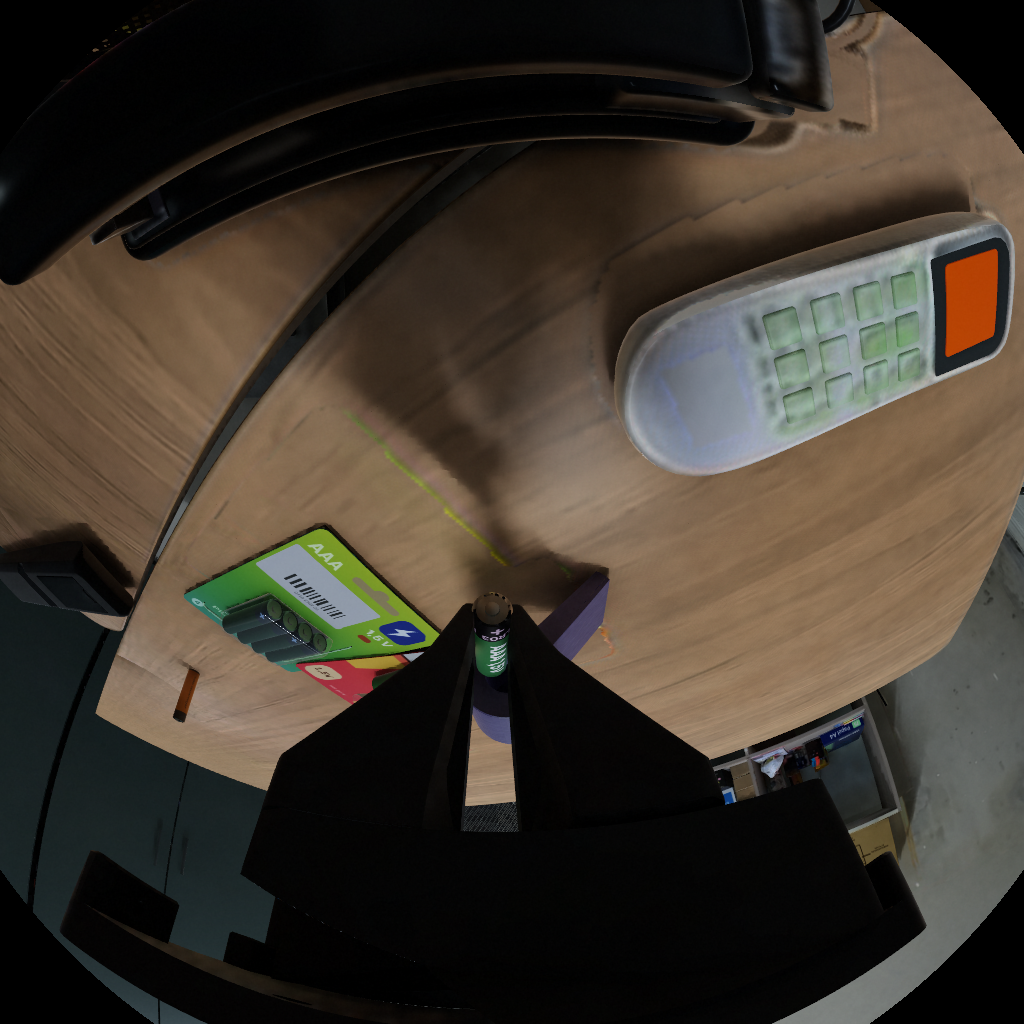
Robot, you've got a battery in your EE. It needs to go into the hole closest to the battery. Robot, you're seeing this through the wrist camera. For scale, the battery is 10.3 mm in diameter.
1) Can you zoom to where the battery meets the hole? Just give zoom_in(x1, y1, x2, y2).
zoom_in(440, 610, 580, 750)
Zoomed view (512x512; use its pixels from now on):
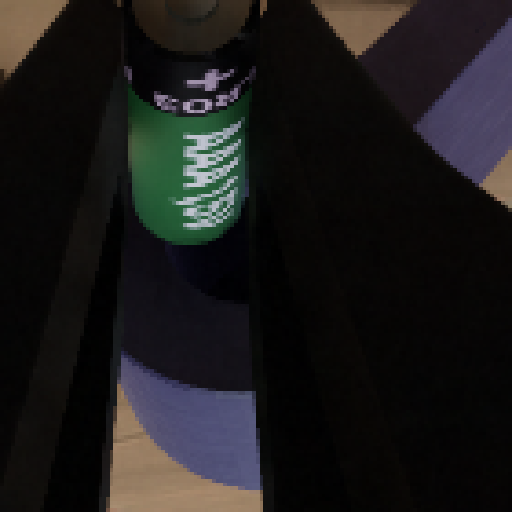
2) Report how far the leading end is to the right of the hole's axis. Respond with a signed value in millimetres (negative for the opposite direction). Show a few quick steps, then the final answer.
Leading end at (188, 194), hole at (247, 225)
Gap along the axis ≈ 3.8 mm
Pushed straight in, it lands at (193, 211)
Its miss has a component of 49.7 px left
Scale that way ≈ 10.64 px/mm
Offset = 49.7 / 10.64 = 4.7 mm
=> -4.7
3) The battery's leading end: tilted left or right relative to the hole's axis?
left
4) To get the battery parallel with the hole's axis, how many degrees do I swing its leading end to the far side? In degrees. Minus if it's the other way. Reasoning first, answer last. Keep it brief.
Leading end at (188, 194)
30 mm back along its center line: (190, 73)
If it were straight, that would be at (142, 23)
The difference has a component of 55.1 px to the near side
At about 10.99 px/mm, that's 55.1 / 10.99 = 5.0 mm
Its tail end leans asin(5.0 / 30) = 10° that way, so its leading end points to the far side
=> -10
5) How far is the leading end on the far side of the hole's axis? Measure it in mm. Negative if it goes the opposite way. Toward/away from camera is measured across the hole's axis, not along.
+2.7
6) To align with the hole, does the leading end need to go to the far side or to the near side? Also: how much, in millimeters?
near side, 2.7 mm
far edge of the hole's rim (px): (229, 153)
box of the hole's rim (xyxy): [162, 151, 332, 301]
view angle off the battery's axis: 18 degrees
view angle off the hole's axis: 26 degrees
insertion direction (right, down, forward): [0.08, 0.72, 0.69]
